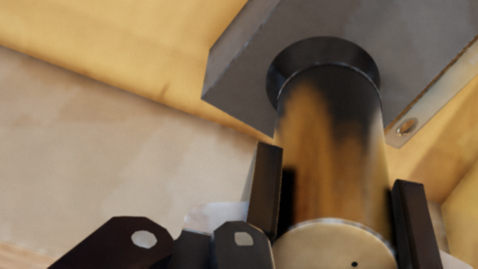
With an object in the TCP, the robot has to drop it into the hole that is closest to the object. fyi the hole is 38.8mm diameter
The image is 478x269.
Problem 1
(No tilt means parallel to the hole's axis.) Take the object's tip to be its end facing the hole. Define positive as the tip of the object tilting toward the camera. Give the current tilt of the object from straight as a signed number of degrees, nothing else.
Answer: -8
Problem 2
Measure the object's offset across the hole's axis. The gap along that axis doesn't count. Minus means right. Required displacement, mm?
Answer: 1.6 mm
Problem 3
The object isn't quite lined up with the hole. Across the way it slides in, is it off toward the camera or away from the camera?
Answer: toward
